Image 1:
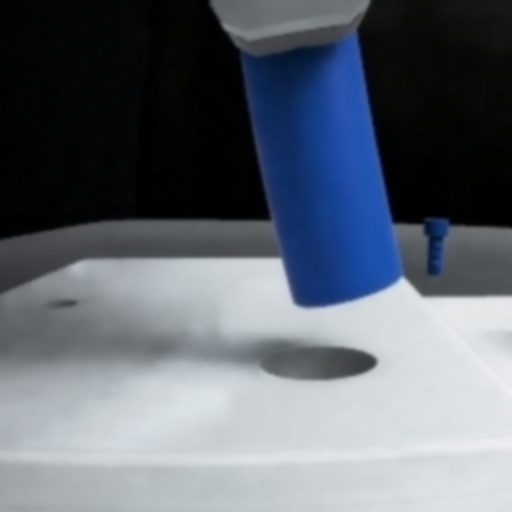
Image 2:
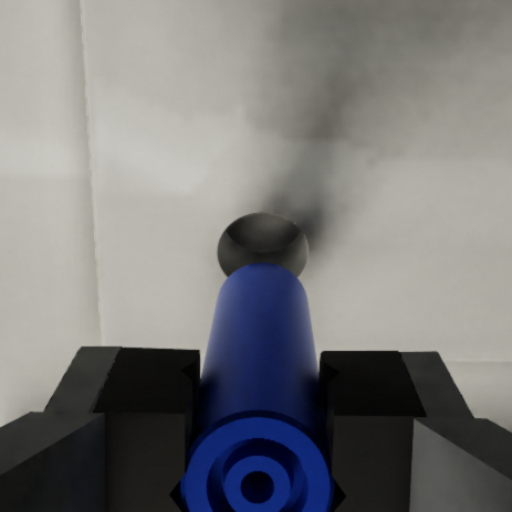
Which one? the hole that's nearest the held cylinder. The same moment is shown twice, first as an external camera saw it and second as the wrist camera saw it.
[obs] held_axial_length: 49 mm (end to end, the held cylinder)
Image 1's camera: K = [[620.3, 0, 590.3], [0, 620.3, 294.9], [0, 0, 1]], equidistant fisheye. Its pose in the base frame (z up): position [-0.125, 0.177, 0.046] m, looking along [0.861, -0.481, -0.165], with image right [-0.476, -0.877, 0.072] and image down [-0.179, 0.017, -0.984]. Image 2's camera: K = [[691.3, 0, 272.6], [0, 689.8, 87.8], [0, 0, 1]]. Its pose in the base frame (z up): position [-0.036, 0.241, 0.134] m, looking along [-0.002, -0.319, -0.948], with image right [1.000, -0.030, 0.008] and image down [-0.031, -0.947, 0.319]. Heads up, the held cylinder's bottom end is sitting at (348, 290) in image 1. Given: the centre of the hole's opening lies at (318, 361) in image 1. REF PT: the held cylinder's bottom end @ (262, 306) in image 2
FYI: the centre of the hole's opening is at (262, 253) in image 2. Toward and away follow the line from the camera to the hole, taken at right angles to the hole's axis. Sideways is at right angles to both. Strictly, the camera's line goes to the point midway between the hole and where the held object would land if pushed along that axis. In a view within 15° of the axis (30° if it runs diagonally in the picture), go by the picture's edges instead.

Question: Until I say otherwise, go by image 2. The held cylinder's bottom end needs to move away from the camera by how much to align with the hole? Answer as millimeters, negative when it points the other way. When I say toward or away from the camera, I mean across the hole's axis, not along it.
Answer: -4.5
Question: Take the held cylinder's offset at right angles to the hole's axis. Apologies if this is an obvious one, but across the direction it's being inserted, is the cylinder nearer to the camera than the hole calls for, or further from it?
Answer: further
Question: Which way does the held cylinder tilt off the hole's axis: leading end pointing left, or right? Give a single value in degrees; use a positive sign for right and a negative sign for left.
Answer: 0
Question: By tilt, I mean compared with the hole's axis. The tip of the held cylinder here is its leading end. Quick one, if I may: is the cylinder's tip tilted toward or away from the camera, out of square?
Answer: Away
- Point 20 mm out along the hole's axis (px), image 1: (317, 217)
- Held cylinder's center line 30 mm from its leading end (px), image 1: (303, 75)
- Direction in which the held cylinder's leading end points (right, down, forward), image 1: [0.16, 0.95, 0.28]
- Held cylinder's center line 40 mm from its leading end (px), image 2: (258, 436)
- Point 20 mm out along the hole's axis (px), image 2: (262, 321)
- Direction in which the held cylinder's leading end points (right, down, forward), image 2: [-0.01, -0.07, 1.00]
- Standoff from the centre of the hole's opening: 10.0 mm
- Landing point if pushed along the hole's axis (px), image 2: (262, 273)
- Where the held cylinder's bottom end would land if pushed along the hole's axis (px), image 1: (349, 360)
